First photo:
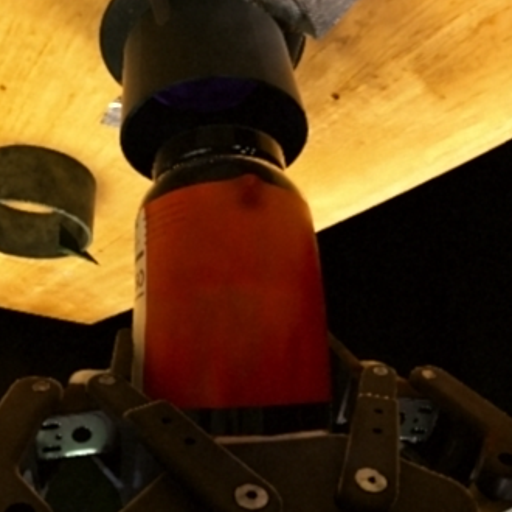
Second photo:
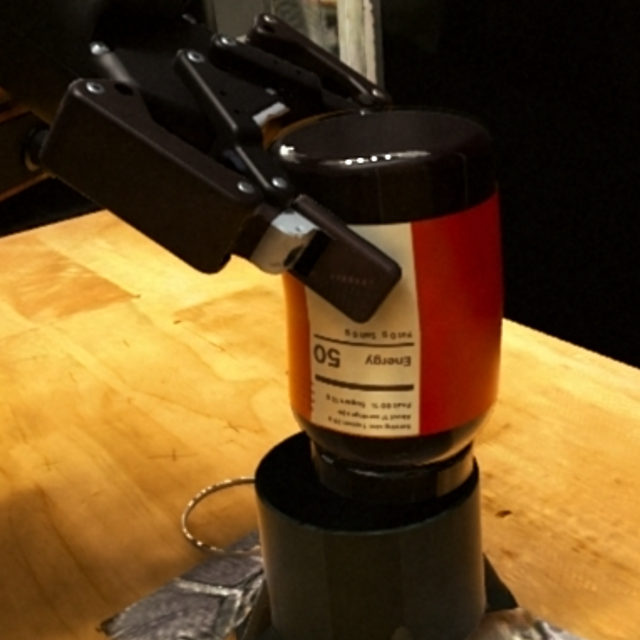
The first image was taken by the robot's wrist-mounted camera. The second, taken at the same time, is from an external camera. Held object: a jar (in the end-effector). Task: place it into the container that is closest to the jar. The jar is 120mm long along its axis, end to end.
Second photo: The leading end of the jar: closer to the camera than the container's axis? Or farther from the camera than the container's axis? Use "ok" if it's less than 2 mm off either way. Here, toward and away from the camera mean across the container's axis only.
ok

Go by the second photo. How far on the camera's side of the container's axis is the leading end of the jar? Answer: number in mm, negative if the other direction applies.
+0.8

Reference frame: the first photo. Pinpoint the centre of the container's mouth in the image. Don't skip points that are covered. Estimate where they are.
(215, 144)

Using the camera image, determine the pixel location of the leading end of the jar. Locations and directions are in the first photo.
(218, 165)

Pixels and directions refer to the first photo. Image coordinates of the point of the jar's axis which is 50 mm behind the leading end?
(225, 276)

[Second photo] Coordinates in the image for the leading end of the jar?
(391, 460)

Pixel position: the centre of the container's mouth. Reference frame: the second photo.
(364, 470)

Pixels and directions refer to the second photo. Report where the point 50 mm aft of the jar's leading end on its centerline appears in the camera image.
(385, 330)

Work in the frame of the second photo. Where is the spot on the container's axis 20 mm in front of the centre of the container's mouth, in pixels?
(360, 420)

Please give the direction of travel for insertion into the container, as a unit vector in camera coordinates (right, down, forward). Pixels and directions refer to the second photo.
[0.12, 0.93, 0.34]

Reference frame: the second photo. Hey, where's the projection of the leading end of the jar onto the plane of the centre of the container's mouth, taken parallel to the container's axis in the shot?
(392, 469)

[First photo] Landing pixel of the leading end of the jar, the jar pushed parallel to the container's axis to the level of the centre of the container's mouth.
(217, 157)
